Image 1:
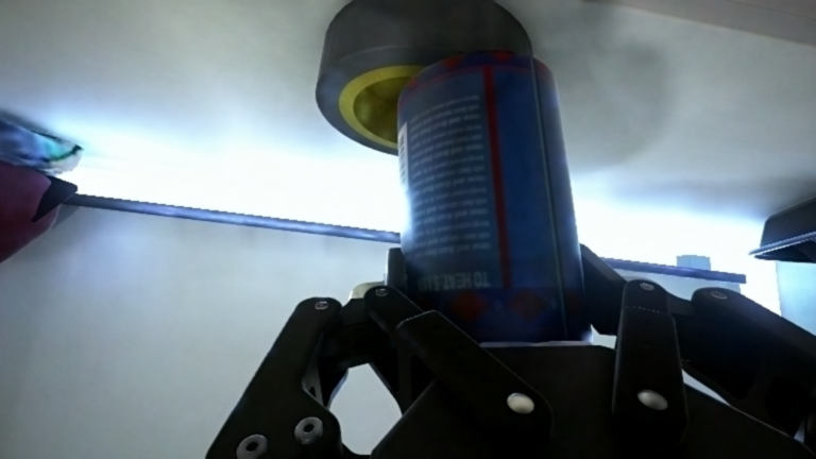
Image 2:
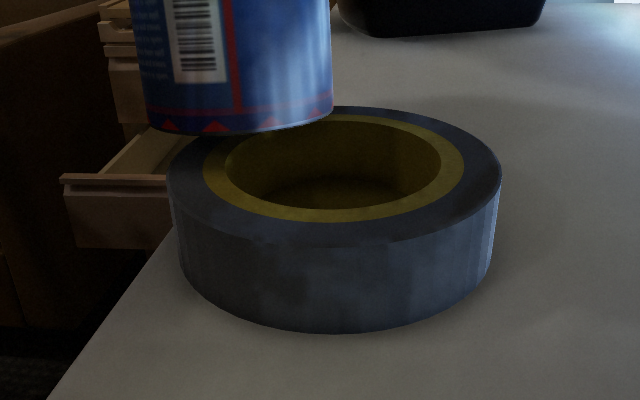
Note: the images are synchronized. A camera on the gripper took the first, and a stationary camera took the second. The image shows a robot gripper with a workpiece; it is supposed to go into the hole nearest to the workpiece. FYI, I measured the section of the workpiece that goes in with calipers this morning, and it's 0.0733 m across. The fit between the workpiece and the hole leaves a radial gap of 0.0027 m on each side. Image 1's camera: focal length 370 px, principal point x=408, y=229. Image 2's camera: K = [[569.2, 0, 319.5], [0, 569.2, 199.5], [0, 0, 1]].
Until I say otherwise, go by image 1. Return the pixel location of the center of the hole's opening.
x=421, y=118
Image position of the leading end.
x=474, y=103
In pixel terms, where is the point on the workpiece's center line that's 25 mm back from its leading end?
x=477, y=151
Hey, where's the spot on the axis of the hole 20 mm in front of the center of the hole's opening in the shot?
x=417, y=150
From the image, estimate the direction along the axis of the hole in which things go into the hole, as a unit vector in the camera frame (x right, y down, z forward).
[0.11, -0.97, 0.21]
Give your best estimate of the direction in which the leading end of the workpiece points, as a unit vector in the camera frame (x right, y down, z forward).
[-0.03, -0.97, 0.24]
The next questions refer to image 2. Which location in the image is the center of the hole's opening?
x=332, y=157
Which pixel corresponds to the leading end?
x=242, y=114
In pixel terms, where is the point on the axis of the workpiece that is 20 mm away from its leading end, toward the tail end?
x=237, y=63
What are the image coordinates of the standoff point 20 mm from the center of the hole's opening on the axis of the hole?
x=331, y=105
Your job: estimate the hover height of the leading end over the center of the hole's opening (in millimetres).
9
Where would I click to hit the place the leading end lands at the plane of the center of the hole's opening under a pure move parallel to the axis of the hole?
x=244, y=135
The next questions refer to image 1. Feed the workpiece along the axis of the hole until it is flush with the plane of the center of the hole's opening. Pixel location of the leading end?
x=475, y=86
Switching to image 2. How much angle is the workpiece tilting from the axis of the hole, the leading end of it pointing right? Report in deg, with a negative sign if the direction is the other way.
1
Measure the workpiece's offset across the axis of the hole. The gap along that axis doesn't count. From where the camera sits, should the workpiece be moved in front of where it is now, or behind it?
in front
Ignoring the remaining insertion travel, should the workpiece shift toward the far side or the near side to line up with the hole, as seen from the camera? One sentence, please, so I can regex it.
It should shift toward the near side.
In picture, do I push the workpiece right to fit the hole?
Yes
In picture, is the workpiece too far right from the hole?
No
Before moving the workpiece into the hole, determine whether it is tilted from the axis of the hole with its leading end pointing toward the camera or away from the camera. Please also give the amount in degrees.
8° toward
